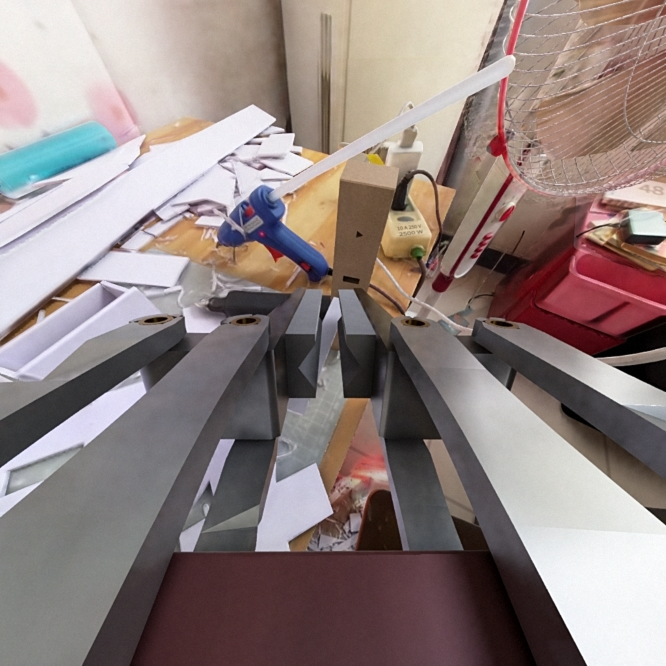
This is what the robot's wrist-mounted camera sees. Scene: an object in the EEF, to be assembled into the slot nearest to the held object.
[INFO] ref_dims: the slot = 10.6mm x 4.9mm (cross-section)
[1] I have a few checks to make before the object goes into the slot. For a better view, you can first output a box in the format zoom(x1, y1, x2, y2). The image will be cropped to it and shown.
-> zoom(290, 230, 410, 350)
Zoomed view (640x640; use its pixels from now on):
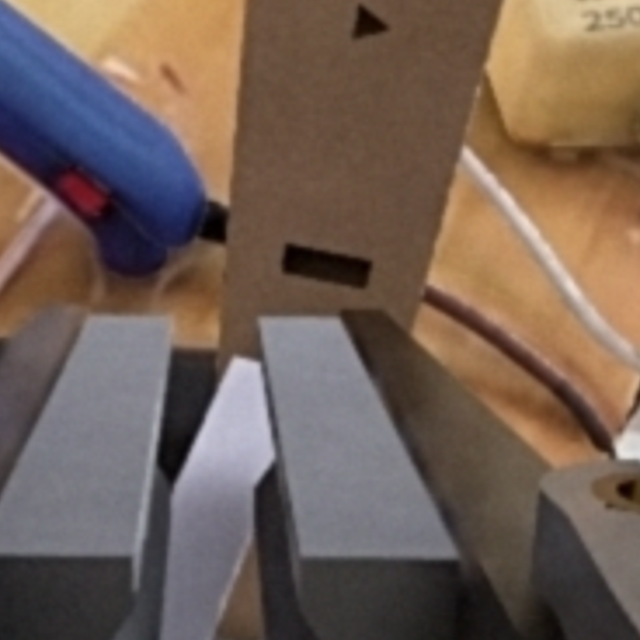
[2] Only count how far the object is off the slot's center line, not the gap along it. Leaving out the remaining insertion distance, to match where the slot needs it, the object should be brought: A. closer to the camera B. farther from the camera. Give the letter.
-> B
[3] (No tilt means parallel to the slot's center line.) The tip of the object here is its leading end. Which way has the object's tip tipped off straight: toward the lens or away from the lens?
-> Away from the lens, by 4°.
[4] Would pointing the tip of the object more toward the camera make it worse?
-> No
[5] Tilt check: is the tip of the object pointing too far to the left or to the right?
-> right
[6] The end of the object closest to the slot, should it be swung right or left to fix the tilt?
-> It should be swung left.
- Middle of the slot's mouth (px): [324, 266]
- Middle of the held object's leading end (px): [271, 374]
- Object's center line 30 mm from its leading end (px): [176, 598]
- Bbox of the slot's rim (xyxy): [278, 242, 372, 290]
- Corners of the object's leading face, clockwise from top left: [233, 354], [311, 375], [308, 394], [232, 373]
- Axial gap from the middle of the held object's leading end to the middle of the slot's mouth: 21 mm
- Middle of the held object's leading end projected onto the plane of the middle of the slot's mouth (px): [307, 236]
